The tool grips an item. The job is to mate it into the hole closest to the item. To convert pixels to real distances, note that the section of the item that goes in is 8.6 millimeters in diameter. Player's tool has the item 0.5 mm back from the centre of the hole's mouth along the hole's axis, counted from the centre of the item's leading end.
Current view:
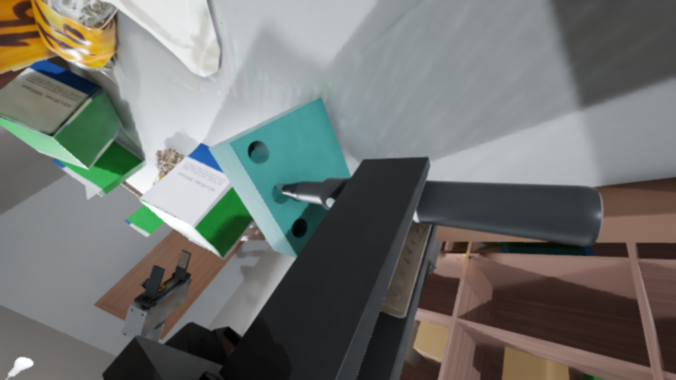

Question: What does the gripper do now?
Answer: Swing the item's back end 4 deg nearer to the camera, pivoting on its leading end. Shift the item 2.4 mm toward the bottom of the picture. Then guide it straight in.
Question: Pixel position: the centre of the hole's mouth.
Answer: [281, 193]
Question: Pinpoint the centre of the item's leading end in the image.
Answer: [282, 189]
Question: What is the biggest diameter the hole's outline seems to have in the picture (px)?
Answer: 21
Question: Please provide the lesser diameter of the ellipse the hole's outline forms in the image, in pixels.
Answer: 18
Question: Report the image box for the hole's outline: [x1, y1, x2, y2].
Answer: [271, 182, 289, 204]
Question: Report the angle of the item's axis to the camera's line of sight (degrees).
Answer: 39
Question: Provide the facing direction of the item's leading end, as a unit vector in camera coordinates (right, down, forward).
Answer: [-0.79, -0.06, 0.61]
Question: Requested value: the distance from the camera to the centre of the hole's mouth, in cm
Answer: 13.8 cm
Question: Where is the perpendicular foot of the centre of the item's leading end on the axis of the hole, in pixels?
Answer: [281, 193]
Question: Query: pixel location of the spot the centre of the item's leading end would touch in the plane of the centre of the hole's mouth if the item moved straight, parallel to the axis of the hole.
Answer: [281, 189]
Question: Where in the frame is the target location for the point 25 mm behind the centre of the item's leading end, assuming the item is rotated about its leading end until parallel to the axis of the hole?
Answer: [311, 190]
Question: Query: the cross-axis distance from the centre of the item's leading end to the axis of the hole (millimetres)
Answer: 2.4
